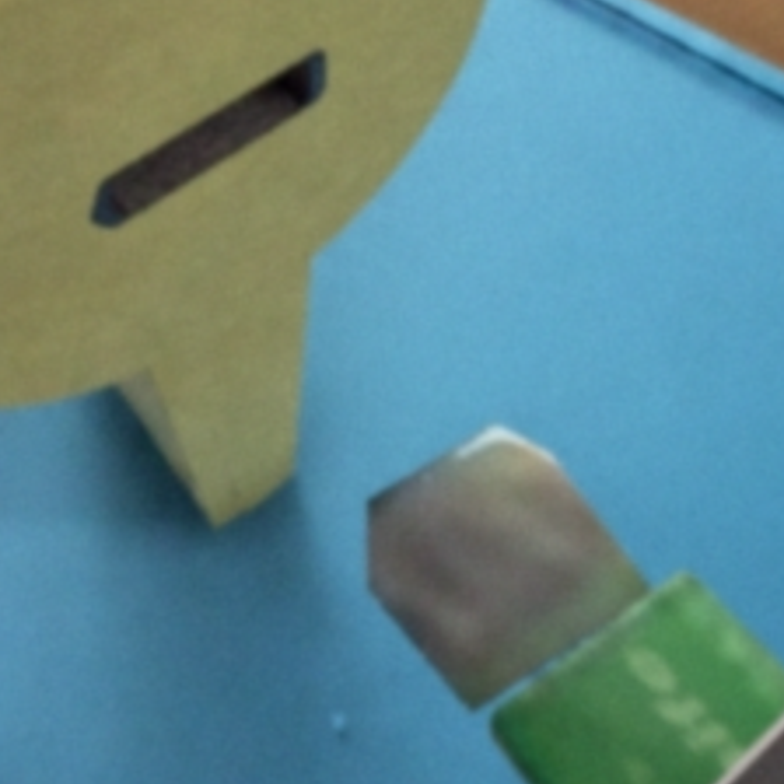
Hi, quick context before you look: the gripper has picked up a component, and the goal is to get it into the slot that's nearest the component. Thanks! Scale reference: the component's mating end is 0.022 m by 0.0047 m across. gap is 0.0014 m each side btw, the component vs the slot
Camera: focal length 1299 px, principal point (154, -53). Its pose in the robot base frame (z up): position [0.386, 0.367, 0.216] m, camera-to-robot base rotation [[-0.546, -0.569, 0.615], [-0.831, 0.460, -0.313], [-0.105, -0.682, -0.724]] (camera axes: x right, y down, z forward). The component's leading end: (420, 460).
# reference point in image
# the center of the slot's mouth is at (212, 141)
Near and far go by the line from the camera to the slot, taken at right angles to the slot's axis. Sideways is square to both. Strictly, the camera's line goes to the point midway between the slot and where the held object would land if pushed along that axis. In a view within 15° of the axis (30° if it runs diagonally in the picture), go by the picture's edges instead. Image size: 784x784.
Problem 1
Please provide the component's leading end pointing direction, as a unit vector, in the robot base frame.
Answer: [1.00, 0.00, -0.02]
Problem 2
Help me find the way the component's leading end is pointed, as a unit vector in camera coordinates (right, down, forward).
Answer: [-0.55, -0.55, 0.63]
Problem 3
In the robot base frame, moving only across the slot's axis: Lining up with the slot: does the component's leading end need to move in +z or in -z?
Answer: +z
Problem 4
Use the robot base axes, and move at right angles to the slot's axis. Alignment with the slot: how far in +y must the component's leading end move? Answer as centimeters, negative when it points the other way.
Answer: -0.13
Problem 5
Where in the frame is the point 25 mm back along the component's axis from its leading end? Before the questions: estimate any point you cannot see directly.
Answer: (638, 718)
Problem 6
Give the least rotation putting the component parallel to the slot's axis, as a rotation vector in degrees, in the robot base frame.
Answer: [0, -1, 0]
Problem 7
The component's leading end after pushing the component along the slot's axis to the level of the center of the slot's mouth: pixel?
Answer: (208, 204)
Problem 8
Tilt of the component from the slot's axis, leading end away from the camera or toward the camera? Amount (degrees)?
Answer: away, 1.3 deg
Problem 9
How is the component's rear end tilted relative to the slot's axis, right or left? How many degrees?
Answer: right, 0.6 deg
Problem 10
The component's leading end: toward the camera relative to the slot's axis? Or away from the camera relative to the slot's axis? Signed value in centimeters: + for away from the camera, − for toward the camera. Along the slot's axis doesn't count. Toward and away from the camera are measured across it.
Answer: 0.96
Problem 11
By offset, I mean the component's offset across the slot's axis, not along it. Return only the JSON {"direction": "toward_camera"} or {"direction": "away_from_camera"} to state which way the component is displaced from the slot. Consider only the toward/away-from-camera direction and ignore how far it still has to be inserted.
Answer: {"direction": "away_from_camera"}
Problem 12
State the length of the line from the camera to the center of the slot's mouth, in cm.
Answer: 13.1 cm
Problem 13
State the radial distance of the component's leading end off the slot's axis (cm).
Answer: 1.06 cm
